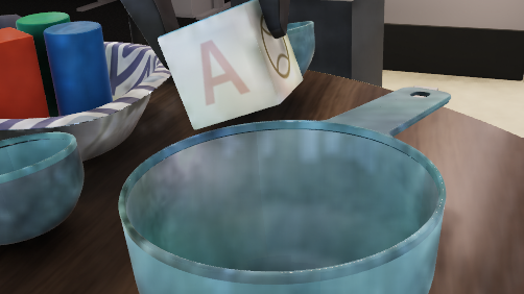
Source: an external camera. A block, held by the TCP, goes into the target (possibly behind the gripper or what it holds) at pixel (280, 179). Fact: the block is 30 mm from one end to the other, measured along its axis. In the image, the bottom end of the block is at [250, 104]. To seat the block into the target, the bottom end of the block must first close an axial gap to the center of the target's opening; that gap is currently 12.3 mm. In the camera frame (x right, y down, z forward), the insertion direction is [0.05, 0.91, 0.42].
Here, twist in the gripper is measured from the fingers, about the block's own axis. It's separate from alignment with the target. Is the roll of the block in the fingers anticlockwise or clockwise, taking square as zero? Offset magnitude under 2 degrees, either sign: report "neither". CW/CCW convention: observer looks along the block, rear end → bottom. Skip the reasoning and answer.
Clockwise
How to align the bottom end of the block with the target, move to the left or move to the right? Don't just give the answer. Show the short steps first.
Bottom at [250, 104], target at [280, 179]
Gap along the axis ≈ 12.3 mm
Pushed straight in, it lands at [253, 140]
Its miss has a component of 25.0 px to the left
Scale that way ≈ 3.29 px/mm
Offset = 25.0 / 3.29 = 7.6 mm
=> Right
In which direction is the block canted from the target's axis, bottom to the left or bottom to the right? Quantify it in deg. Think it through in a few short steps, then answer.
Bottom at [250, 104]
30 mm back along its center line: [216, 14]
If it were straight, that would be at [245, 10]
The difference has a component of 29.7 px to the left
At about 3.31 px/mm, that's 29.7 / 3.31 = 9.0 mm
Its rear end leans asin(9.0 / 30) = 17° that way, so its bottom points to the right
=> 17 degrees right
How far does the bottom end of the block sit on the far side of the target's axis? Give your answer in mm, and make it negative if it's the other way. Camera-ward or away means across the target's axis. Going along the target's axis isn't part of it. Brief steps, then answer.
Bottom at [250, 104], target at [280, 179]
Gap along the axis ≈ 12.3 mm
Pushed straight in, it lands at [253, 140]
Its miss has a component of 40.7 px further from the camera
Scale that way ≈ 1.44 px/mm
Offset = 40.7 / 1.44 = 28.3 mm
=> 28.3
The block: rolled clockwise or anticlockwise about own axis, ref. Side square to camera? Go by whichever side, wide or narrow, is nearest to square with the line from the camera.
Clockwise
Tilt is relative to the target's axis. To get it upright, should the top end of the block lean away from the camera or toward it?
toward
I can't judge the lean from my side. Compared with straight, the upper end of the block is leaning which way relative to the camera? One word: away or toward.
away
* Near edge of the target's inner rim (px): [289, 272]
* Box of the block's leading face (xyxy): [192, 80, 304, 131]
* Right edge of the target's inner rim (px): [434, 171]
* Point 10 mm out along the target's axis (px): [278, 147]
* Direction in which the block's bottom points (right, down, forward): [0.35, 0.91, 0.21]
